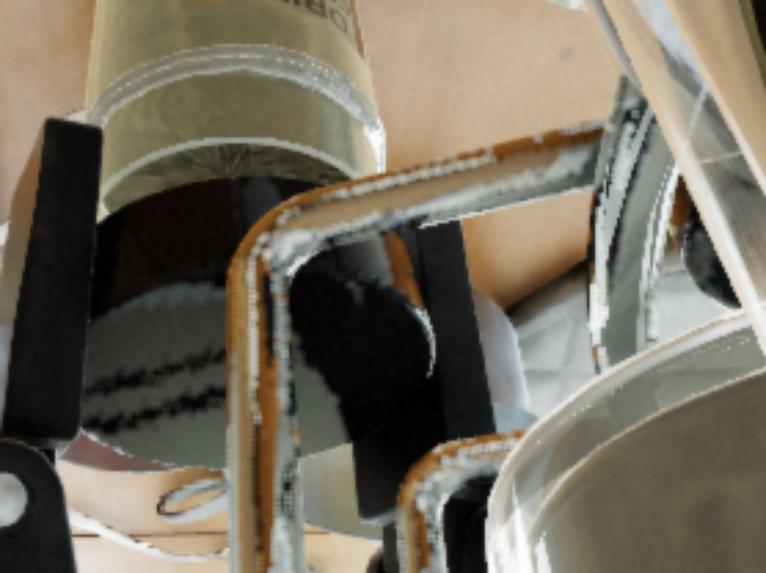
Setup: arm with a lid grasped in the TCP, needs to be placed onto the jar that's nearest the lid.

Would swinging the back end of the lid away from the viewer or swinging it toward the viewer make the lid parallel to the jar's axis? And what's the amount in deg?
Away, 1°
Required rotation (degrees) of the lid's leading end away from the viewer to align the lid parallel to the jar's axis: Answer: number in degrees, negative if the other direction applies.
-1
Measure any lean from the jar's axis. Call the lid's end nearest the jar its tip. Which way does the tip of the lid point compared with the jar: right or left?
Left
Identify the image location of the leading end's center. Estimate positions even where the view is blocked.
(233, 294)
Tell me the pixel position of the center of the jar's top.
(233, 240)
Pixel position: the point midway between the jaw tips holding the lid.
(233, 185)
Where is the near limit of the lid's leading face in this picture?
(228, 174)
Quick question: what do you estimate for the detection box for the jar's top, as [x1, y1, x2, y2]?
[80, 135, 387, 323]
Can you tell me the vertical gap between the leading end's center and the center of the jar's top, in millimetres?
8.3 mm
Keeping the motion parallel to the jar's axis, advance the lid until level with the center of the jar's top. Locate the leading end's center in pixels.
(231, 241)
